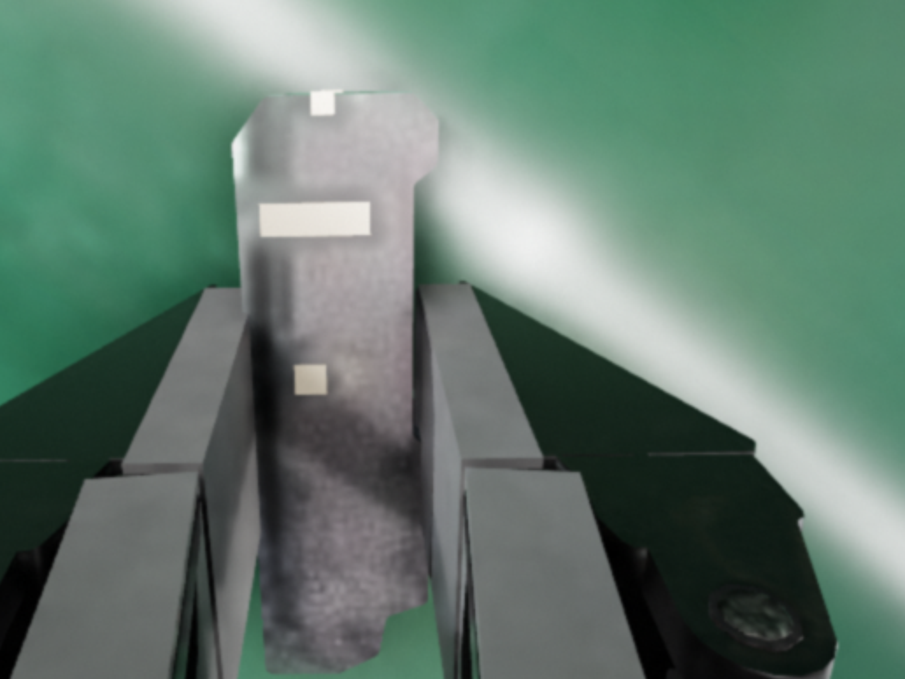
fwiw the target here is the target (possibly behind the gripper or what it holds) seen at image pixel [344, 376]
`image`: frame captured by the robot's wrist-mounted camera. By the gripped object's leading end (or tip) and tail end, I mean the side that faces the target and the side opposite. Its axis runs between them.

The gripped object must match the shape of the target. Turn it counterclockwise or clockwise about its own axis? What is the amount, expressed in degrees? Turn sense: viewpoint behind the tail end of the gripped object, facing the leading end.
0°
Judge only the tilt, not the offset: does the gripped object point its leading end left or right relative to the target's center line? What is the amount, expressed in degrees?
1° right
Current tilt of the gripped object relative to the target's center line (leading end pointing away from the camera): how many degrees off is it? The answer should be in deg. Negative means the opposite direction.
0
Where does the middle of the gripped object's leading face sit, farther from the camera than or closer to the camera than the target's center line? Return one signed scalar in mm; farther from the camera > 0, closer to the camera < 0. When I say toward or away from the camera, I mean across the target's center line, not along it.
-0.1
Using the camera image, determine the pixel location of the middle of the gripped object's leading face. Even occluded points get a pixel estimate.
[341, 400]
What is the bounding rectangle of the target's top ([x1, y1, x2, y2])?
[251, 89, 432, 615]
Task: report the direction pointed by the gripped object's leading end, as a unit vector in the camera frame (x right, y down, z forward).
[0.02, -0.26, 0.97]
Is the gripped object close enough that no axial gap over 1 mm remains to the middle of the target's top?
no
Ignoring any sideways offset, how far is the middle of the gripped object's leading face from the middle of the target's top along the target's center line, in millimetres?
7.2 mm
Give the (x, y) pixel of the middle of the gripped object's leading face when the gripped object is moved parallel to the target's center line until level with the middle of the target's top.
[341, 375]
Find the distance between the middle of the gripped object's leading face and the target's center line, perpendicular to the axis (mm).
0.4
